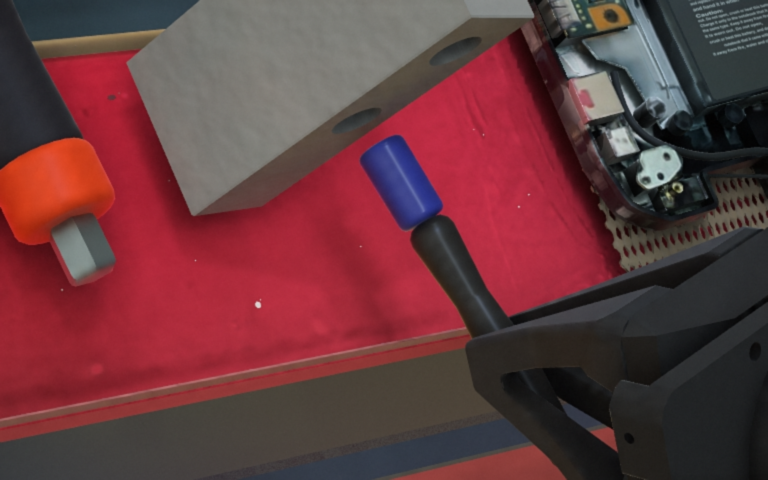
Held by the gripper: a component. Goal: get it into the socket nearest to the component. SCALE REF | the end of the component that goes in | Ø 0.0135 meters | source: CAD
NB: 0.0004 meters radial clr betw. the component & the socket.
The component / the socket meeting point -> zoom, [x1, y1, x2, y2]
[270, 10, 520, 260]
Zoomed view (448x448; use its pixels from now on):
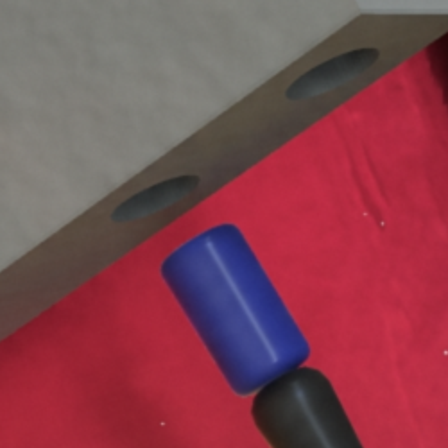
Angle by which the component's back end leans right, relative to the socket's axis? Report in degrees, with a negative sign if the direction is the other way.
7.2
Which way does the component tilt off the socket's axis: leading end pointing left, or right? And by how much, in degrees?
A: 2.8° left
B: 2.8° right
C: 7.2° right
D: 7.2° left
D
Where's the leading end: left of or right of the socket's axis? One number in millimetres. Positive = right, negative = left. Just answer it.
2.4
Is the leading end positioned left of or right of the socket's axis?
right
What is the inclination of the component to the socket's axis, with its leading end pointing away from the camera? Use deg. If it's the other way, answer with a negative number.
-6.3
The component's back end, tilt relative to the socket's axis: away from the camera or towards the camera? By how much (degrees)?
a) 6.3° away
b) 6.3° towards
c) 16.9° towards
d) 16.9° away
a
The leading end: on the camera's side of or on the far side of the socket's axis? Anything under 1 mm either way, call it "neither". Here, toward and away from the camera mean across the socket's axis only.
far side
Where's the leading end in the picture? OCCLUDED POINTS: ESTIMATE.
(193, 242)
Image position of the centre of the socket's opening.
(155, 198)
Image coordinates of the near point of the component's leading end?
(191, 236)
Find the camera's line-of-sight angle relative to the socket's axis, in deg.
75.0°
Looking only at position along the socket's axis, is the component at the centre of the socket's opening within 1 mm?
no
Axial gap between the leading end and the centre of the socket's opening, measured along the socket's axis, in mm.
7.4 mm
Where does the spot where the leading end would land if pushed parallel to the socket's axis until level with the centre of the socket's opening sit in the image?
(173, 198)
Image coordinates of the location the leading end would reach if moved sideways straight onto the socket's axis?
(175, 243)
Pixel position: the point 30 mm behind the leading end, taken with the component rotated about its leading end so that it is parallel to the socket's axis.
(277, 424)
